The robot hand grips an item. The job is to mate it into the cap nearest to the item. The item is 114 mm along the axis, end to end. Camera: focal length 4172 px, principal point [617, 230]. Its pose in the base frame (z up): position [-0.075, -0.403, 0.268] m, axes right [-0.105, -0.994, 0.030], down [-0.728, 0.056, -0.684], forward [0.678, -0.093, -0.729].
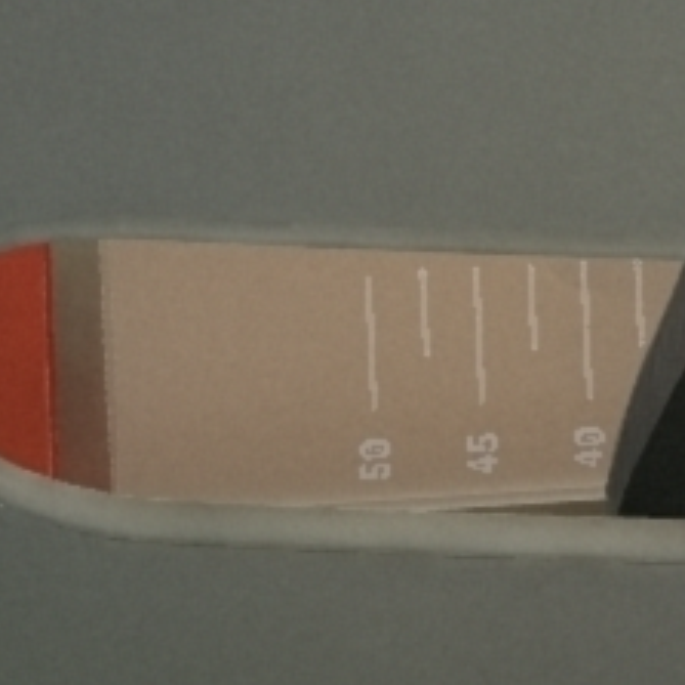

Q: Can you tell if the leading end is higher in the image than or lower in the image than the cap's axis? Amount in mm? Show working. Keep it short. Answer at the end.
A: Leading end at [108, 338], cap at [49, 328]
Gap along the axis ≈ 4.6 mm
Pushed straight in, it lands at [49, 341]
Its miss has a component of 12.9 px toward the bottom of the picture
Scale that way ≈ 12.69 px/mm
Offset = 12.9 / 12.69 = 1.0 mm
Final answer: lower, 1.0 mm

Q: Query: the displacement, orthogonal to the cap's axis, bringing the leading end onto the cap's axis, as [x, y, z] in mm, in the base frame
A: [2.7, 0.1, -1.5]

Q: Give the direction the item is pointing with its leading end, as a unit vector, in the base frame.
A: [0.00, 1.00, 0.01]

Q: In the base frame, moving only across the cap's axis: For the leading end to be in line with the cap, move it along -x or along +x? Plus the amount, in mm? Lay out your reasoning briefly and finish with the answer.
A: Move toward the bottom of the picture ≈ -1.0 mm, along [-0.74, 0.02, -0.67]
Move to the far side ≈ 3.0 mm, along [0.67, 0.02, -0.74]
x: -1.0 × -0.74 + 3.0 × 0.67 = 2.8 mm
Final answer: +x, 2.8 mm

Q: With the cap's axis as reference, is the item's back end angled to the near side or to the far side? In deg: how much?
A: near side, 1°

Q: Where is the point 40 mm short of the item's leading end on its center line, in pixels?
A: [614, 313]

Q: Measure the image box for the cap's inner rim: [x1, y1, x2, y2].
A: [41, 129, 57, 530]

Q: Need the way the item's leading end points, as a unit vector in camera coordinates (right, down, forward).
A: [-0.99, 0.05, -0.10]

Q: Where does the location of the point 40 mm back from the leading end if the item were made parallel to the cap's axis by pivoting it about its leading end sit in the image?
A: [613, 320]

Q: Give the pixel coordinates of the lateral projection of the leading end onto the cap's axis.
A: [108, 326]
